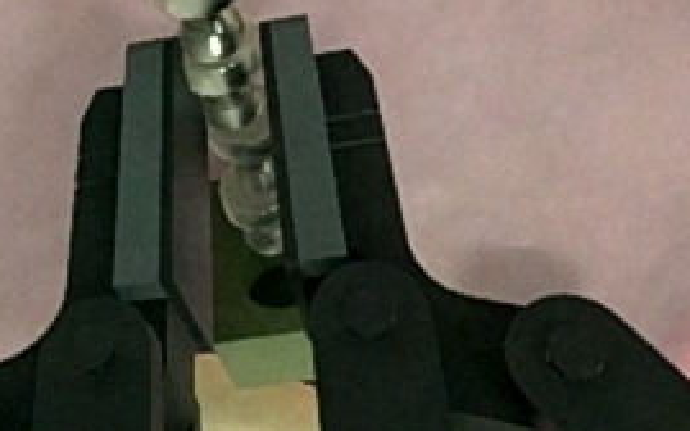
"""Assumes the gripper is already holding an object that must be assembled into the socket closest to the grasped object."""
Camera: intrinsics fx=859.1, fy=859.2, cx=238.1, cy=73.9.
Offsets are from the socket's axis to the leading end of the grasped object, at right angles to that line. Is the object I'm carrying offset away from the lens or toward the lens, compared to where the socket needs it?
It's offset away from the lens.
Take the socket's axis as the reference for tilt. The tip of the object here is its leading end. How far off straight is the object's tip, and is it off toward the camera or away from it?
14°, toward the camera
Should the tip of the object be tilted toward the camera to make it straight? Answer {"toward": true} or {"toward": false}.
{"toward": false}
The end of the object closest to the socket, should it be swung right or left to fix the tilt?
It should be swung left.
